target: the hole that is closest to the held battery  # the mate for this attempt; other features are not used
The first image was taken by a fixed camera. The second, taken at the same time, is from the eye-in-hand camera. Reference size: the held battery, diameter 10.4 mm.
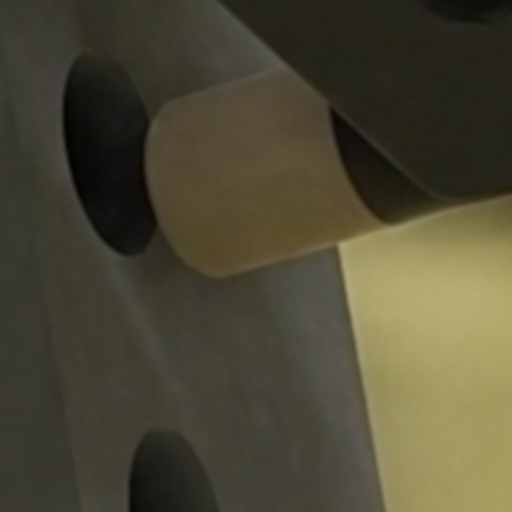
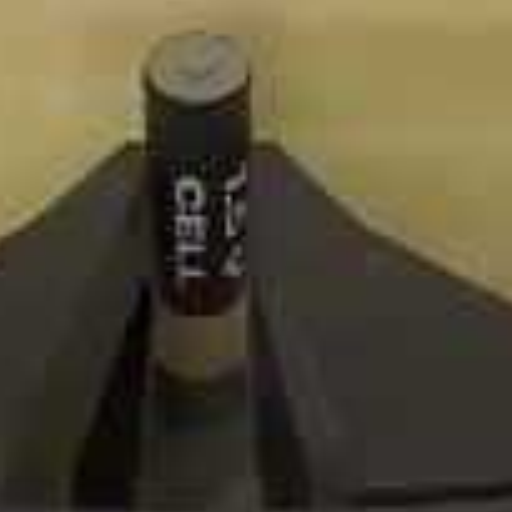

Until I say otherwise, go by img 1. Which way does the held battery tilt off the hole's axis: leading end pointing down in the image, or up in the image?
down
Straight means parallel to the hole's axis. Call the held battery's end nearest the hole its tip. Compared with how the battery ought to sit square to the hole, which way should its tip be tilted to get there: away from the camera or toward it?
Toward it
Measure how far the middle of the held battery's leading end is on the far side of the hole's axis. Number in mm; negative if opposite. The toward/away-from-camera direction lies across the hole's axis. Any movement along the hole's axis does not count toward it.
2
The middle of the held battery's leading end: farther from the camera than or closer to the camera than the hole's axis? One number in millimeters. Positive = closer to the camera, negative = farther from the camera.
-2
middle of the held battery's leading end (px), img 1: x=188, y=191
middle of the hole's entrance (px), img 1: x=112, y=152
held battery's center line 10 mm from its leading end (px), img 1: x=341, y=146
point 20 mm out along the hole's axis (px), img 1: x=431, y=81
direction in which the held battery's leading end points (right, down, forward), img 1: [-0.87, 0.28, 0.39]
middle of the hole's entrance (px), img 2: x=197, y=387
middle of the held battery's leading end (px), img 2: x=199, y=345
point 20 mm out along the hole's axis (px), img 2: x=196, y=267
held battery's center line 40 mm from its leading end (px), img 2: x=198, y=92
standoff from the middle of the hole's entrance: 3 mm
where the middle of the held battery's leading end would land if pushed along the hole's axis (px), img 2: x=199, y=363
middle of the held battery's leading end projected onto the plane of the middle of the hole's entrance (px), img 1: x=137, y=202
